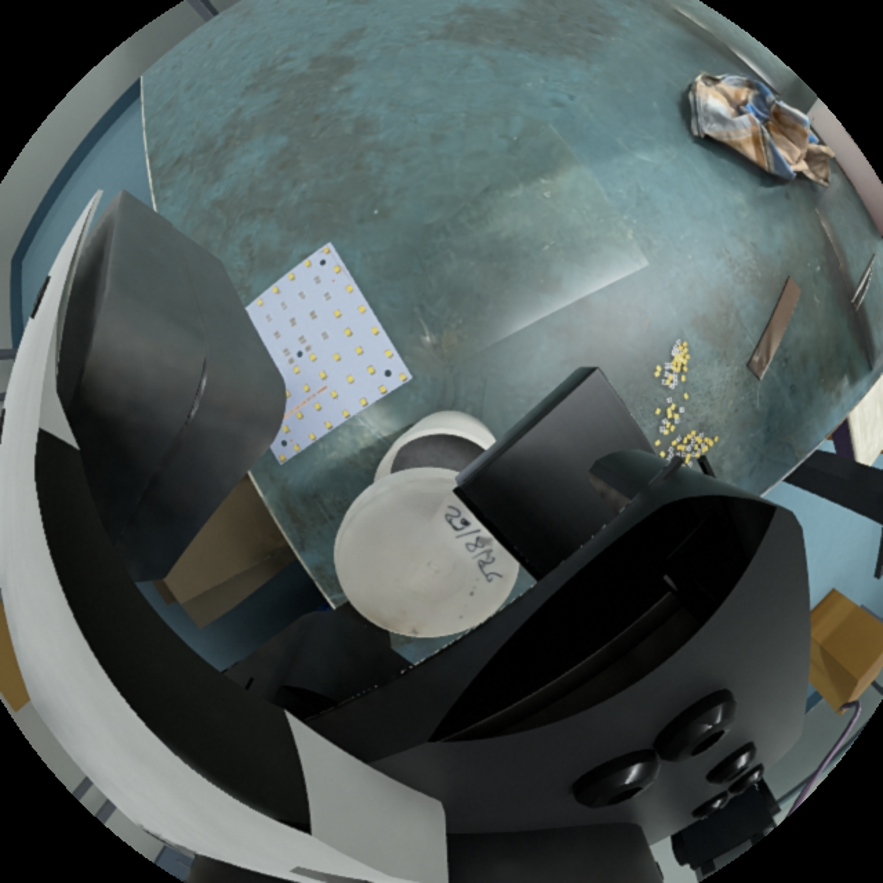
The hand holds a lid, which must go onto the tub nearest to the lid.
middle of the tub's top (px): (441, 498)
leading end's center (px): (427, 549)
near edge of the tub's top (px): (457, 429)
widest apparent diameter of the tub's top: 140 px
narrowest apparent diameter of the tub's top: 131 px
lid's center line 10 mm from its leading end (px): (428, 564)
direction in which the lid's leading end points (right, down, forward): [-0.07, -0.23, 0.97]
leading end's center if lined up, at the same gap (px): (439, 510)
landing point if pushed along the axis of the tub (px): (430, 535)
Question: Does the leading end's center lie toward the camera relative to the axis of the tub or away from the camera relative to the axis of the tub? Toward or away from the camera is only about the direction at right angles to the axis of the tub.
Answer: away
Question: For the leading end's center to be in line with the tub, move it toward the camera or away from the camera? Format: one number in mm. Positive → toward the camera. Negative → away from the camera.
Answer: 16
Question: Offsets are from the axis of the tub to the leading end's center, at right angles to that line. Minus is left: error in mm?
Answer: -1 mm
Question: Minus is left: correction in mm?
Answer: 1 mm
